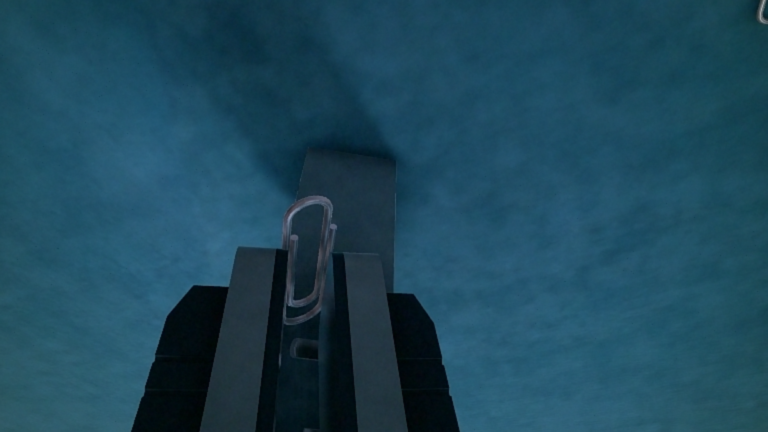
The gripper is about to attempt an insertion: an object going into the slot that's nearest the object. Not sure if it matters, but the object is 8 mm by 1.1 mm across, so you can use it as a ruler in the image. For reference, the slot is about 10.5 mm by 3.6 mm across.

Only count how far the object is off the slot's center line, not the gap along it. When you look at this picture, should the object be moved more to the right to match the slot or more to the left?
right
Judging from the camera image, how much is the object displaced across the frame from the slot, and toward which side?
4.5 mm toward the left
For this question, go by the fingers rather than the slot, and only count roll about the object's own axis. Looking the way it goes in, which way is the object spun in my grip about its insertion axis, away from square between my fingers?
Counterclockwise
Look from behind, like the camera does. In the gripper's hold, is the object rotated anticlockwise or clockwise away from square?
It's rotated anticlockwise by 25 degrees.
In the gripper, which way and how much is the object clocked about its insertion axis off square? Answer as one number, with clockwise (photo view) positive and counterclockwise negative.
-25°
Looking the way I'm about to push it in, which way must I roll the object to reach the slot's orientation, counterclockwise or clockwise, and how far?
Clockwise, 32°.
